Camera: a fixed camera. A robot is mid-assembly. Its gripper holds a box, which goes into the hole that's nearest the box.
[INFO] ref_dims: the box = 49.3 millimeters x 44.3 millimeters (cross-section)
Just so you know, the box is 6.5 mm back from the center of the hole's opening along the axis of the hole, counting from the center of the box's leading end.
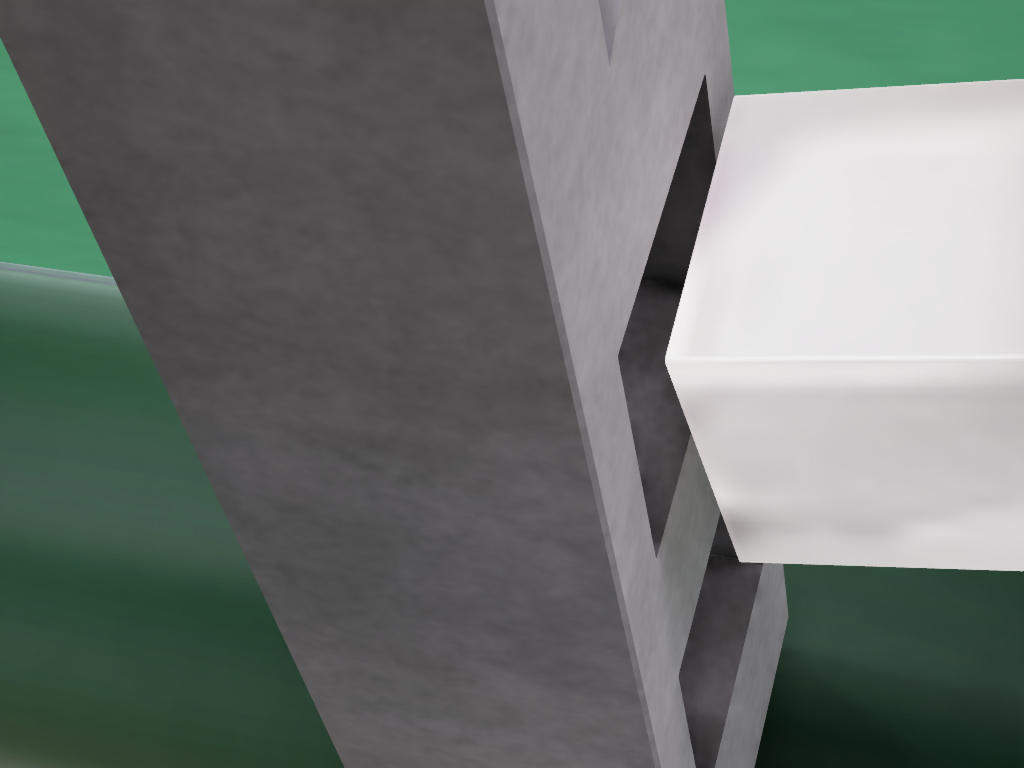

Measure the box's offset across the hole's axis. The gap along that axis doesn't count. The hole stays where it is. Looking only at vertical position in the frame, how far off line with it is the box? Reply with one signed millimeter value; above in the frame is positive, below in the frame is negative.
-0.7 mm

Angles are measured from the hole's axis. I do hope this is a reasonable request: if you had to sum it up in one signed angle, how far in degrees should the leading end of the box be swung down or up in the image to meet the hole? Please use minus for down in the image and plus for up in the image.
+7°

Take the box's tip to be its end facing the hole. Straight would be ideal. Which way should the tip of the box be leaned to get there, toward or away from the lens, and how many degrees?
Toward the lens, 6°

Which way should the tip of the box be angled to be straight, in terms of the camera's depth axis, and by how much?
Toward the camera, 6°

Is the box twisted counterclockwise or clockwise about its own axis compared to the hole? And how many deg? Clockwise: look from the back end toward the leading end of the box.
1 deg clockwise

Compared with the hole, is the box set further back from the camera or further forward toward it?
Further back

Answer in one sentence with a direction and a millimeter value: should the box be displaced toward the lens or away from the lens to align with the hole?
It should be displaced 8.4 mm toward the lens.

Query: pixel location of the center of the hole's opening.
(680, 318)

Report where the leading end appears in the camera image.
(737, 329)

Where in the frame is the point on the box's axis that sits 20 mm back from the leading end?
(878, 327)

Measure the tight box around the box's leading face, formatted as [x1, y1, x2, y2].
[664, 93, 796, 564]

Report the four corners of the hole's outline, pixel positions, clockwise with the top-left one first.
(705, 72), (730, 288), (656, 559), (617, 356)

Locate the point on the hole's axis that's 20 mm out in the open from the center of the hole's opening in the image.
(824, 334)

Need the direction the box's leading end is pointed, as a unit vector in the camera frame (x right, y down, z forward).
[-0.92, 0.00, 0.38]

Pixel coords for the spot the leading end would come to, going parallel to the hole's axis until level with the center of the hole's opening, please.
(692, 324)
